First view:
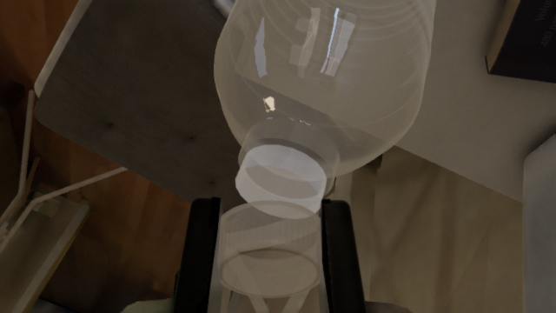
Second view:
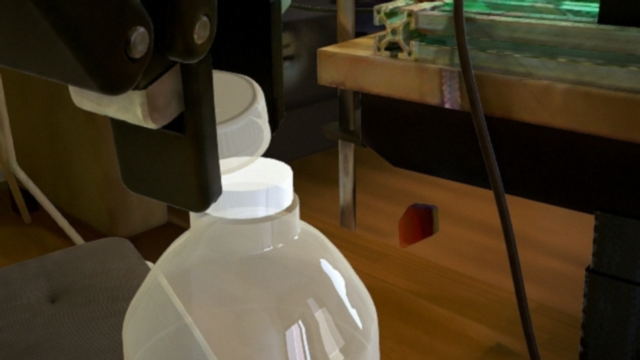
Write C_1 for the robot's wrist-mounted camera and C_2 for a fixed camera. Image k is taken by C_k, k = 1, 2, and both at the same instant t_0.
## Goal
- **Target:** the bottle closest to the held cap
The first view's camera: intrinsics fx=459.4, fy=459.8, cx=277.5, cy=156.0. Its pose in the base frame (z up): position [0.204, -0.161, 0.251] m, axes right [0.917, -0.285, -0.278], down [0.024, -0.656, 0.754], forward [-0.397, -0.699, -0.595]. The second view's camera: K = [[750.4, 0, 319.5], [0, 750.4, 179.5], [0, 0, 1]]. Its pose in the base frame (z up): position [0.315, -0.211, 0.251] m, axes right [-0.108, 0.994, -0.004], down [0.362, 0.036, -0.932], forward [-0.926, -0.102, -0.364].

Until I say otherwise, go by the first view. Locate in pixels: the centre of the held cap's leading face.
(270, 233)
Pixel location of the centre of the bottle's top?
(277, 194)
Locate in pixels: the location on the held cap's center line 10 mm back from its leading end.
(269, 269)
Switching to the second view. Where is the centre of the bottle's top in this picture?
(243, 172)
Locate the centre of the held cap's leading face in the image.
(209, 141)
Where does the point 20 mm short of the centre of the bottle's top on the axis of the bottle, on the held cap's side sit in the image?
(240, 85)
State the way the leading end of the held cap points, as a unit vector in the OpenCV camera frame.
[0.05, 0.79, 0.61]
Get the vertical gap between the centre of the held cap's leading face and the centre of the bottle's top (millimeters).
6 mm
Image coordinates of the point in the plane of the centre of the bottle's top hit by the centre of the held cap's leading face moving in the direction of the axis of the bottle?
(211, 167)
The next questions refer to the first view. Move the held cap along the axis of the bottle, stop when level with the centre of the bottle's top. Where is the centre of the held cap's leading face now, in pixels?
(277, 212)
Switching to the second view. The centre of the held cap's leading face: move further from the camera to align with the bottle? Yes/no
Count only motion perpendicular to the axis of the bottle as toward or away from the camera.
no
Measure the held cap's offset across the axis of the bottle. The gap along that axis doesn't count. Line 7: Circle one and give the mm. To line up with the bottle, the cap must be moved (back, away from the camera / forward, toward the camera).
Forward, toward the camera, 4 mm
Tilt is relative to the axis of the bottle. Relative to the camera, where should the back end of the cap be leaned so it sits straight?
Away from the camera
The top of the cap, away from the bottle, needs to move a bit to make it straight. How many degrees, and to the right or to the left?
5° to the right
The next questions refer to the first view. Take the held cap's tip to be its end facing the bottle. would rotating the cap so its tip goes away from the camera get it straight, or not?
no
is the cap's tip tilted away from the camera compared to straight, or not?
yes
